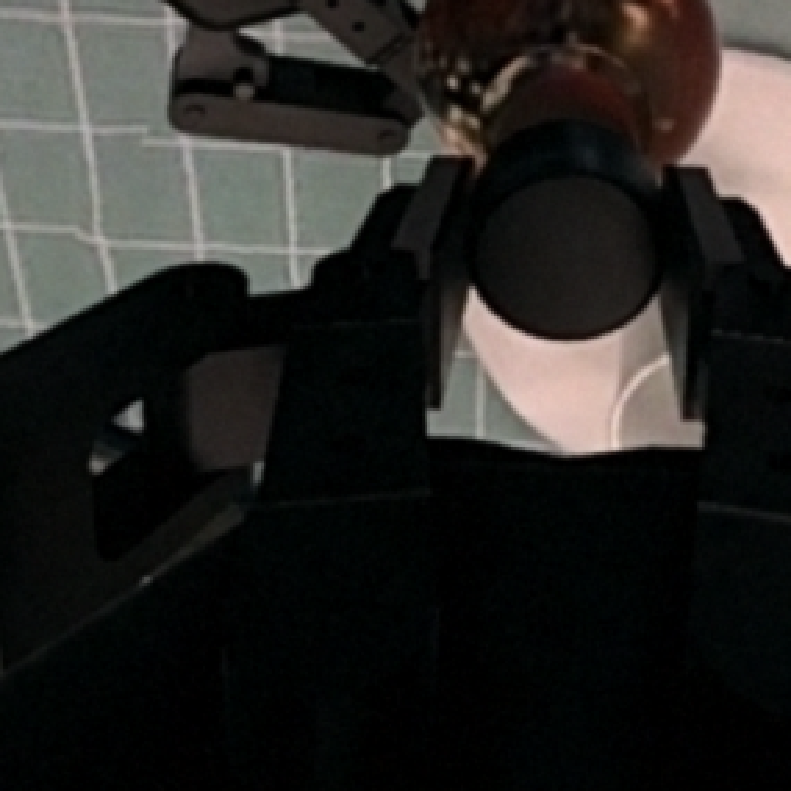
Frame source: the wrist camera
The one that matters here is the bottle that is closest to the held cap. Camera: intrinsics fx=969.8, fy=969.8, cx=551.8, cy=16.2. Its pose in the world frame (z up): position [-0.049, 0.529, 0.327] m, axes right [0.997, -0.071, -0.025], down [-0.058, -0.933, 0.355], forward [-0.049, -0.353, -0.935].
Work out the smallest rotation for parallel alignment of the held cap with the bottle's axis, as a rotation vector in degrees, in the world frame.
[3, -1, 0]
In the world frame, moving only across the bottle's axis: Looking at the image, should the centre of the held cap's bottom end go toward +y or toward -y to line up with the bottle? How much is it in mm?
+y, 5 mm
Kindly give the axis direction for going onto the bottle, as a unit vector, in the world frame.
[0.00, 0.00, -1.00]
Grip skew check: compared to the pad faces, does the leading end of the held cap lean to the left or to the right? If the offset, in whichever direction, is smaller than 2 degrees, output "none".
none
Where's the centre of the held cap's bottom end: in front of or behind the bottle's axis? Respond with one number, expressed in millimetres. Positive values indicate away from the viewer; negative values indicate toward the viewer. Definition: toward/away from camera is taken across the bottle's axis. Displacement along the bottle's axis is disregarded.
5
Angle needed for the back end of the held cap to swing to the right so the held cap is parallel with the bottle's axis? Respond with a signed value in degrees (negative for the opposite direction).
0
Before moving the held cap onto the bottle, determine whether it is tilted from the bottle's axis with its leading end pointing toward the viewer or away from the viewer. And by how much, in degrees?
away, 4 degrees
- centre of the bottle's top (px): (564, 168)
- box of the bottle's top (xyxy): [488, 99, 641, 234]
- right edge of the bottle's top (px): (641, 170)
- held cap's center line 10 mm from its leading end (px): (566, 237)
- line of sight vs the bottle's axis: 30 degrees
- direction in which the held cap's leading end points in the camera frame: [0.02, -0.30, 0.95]
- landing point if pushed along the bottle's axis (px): (566, 194)
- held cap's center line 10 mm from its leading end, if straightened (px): (565, 240)
